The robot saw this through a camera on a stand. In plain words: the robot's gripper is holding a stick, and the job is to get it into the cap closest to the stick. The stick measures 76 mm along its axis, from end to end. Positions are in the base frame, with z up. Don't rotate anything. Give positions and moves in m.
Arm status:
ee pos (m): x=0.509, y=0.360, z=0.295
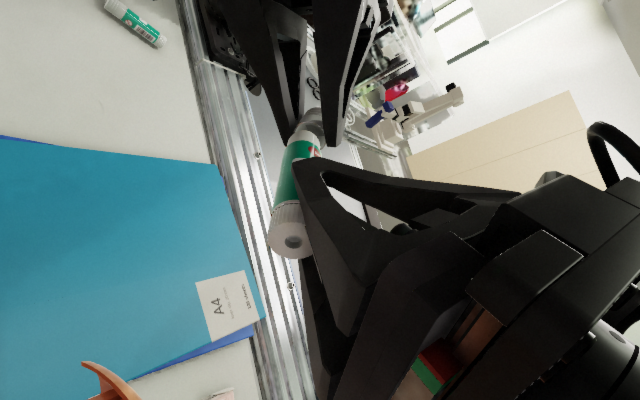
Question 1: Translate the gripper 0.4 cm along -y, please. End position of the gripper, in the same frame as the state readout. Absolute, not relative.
x=0.509, y=0.356, z=0.295
